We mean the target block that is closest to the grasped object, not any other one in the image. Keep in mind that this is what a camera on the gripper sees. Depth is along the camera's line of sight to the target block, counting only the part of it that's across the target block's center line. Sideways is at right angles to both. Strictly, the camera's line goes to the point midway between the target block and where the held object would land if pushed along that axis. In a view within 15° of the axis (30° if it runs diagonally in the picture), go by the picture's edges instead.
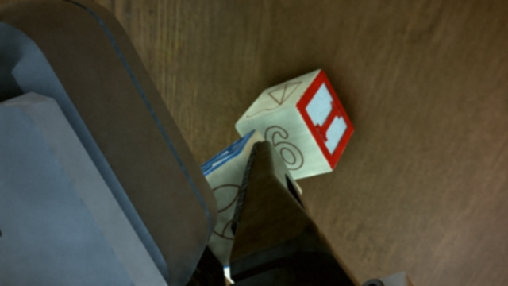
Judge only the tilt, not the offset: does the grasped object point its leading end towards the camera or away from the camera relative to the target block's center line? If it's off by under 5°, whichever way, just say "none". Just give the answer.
away
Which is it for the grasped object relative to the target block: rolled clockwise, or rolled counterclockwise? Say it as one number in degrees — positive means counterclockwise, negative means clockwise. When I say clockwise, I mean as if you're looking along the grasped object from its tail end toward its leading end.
+9.6
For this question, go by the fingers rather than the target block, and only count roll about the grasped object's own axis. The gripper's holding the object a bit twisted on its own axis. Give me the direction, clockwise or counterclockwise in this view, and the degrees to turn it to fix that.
Clockwise, 9.3°
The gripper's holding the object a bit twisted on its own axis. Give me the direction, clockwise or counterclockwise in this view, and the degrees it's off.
Counterclockwise, 9.3°
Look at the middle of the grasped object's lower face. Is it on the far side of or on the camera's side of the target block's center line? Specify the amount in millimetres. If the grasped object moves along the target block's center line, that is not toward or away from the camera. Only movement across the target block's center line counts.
far side, 13.3 mm
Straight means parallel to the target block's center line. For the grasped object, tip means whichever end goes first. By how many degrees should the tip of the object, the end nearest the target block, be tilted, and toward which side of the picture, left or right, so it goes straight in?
3.4° to the right
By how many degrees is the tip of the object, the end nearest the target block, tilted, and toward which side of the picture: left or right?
3.4° to the left
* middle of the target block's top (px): [281, 148]
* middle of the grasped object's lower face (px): [248, 180]
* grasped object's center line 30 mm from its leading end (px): [231, 212]
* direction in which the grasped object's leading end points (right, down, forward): [0.17, -0.28, 0.95]
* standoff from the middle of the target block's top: 10.7 mm
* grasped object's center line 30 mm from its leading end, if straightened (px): [210, 233]
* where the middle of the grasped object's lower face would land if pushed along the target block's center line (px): [260, 163]
